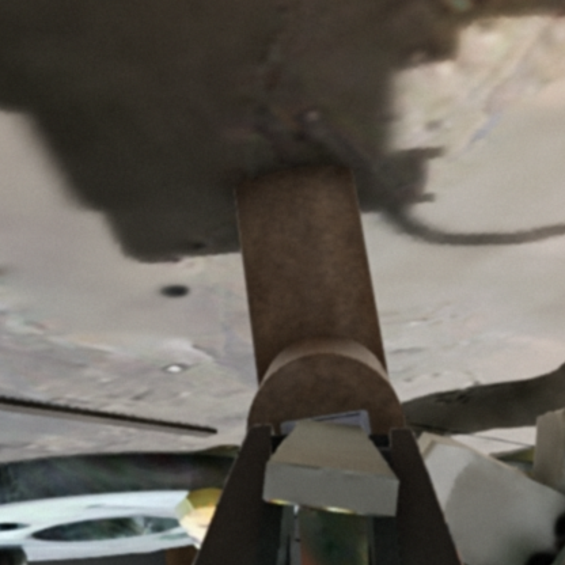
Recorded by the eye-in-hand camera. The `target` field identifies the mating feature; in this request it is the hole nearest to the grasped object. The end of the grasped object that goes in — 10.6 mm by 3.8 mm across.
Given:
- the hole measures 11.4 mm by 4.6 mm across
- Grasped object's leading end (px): [329, 435]
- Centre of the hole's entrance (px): [326, 433]
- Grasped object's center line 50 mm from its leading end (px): [329, 486]
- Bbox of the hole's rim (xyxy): [285, 412, 366, 454]
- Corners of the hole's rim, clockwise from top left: [285, 424], [361, 412], [366, 442], [290, 454]
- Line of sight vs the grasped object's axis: 5.4 degrees
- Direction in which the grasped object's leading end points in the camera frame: [0.00, 0.03, 1.00]
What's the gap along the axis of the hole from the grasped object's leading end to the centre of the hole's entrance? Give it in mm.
Unclear from nearly end-on: roughly 0 to 11 mm. A side view would settle it.
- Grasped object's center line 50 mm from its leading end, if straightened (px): [331, 541]
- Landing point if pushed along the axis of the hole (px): [329, 431]
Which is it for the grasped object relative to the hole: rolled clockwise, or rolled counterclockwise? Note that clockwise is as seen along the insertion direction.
Clockwise
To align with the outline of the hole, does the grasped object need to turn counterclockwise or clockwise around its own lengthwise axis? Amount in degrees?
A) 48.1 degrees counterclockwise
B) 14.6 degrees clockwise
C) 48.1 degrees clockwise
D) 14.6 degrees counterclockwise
D
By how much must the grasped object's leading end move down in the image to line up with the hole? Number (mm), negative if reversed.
0
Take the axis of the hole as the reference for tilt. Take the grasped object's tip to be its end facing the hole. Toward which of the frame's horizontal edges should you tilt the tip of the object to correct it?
Toward the top edge
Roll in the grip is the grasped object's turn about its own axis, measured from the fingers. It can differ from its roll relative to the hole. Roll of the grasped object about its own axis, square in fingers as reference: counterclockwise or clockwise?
Clockwise
